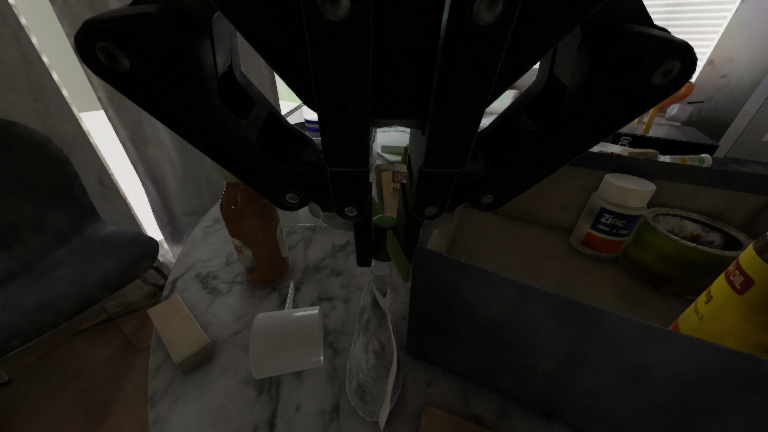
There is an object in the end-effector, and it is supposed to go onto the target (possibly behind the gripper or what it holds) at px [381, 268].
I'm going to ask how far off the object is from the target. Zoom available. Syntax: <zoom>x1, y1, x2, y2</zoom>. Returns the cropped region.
<zoom>360, 190, 460, 290</zoom>
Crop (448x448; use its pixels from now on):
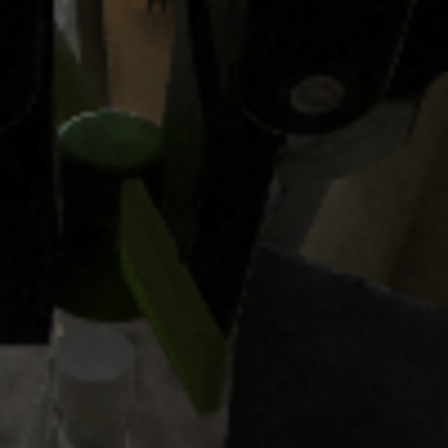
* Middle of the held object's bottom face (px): (108, 283)
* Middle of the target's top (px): (94, 352)
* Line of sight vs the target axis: 46 degrees

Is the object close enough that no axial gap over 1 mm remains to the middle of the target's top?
No
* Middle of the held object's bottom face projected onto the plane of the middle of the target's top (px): (107, 351)
